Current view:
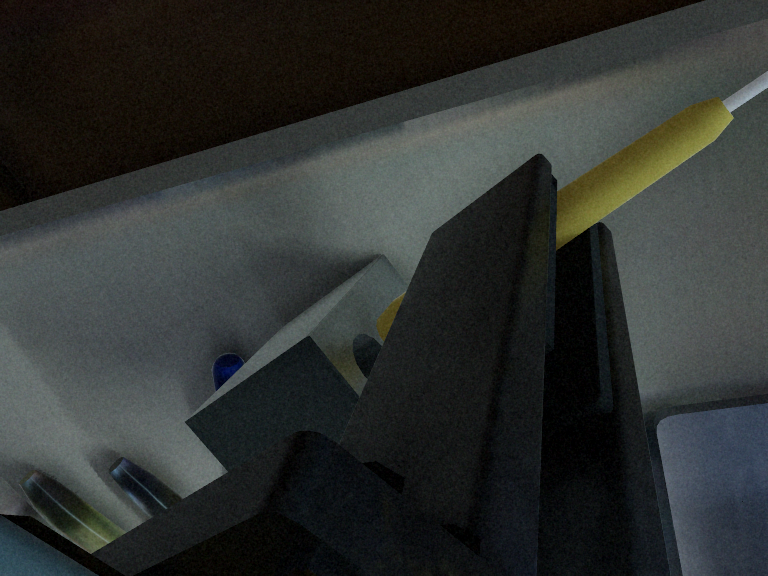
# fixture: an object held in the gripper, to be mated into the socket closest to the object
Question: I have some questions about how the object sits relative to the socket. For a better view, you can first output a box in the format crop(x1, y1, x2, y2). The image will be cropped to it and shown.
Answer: crop(290, 280, 430, 420)
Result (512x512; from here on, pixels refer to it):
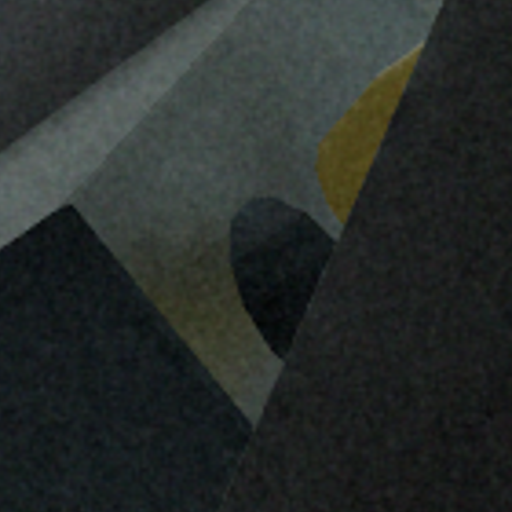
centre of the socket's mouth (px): (306, 294)
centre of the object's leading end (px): (347, 202)
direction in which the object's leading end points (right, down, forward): [-0.67, 0.49, 0.55]
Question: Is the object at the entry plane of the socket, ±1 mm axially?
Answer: no
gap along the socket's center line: 4.2 mm
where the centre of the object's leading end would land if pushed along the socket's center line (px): (301, 231)
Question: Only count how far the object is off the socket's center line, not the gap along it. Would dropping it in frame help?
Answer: Yes
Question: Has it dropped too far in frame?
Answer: No
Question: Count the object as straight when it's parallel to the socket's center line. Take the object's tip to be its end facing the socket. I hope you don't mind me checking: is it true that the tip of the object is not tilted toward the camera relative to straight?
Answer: Yes
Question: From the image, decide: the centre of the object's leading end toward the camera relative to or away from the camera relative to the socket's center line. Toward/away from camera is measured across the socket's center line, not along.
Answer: away
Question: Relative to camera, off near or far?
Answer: Far
